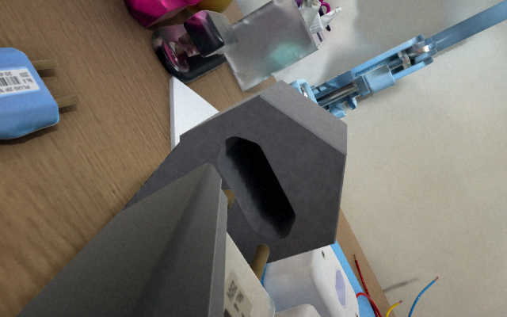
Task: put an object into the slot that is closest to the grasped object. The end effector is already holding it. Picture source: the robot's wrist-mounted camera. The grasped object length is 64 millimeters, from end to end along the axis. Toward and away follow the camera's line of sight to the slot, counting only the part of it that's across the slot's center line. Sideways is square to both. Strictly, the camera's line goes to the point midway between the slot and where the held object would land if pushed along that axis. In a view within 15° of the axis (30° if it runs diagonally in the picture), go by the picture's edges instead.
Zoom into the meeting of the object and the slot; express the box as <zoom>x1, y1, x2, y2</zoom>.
<zoom>130, 50, 380, 300</zoom>
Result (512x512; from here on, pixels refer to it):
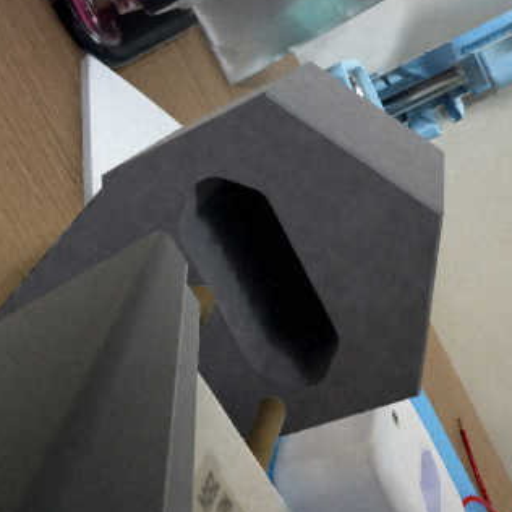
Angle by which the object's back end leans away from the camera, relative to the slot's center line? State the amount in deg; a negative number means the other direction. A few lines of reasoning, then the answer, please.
Leading end at (240, 348)
10 mm back along its center line: (219, 395)
If it were straight, that would be at (218, 388)
The difference has a component of 5.8 px away from the camera
At about 6.62 px/mm, that's 5.8 / 6.62 = 0.9 mm
Its back end leans asin(0.9 / 10) = 5° that way, so its leading end points toward the camera
Final answer: 5
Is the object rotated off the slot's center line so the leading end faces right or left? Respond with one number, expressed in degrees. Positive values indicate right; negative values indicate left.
-3
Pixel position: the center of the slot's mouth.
(258, 286)
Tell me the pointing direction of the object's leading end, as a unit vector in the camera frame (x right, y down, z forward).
[0.25, -0.42, 0.87]
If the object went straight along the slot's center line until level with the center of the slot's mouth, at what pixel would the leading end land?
(270, 292)
